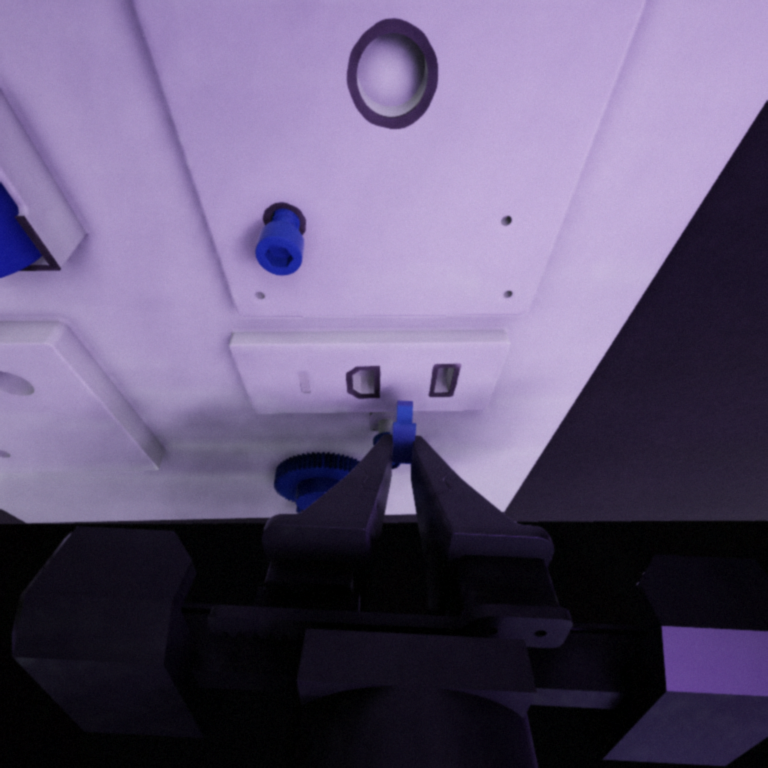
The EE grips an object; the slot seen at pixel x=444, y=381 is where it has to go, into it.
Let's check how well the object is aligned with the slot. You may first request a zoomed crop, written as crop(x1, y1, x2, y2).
crop(340, 320, 520, 500)
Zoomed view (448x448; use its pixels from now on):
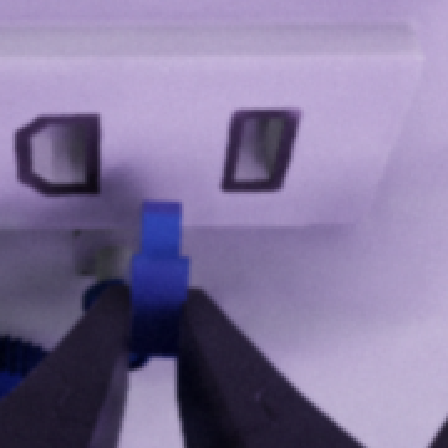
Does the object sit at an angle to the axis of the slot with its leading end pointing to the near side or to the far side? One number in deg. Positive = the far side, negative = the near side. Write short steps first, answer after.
If it were straight, the object would be seen about 55° from end-on
It's seen about 80° from end-on
Its tail end leans 80 - 55 = 25° to the far side, so its leading end points to the near side
Answer: -25
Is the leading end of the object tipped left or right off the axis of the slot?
Right
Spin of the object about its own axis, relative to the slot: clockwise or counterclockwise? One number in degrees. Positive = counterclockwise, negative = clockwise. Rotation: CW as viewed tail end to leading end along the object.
-2
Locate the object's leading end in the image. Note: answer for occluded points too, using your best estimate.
[158, 210]
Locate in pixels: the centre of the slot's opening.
[259, 152]
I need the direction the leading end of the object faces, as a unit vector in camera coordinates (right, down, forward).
[0.05, -0.97, 0.22]
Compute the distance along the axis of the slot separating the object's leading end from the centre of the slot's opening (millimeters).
11.1
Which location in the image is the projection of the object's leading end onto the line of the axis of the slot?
[266, 200]
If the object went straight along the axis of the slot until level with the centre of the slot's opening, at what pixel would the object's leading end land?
[154, 161]
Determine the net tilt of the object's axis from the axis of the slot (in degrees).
26
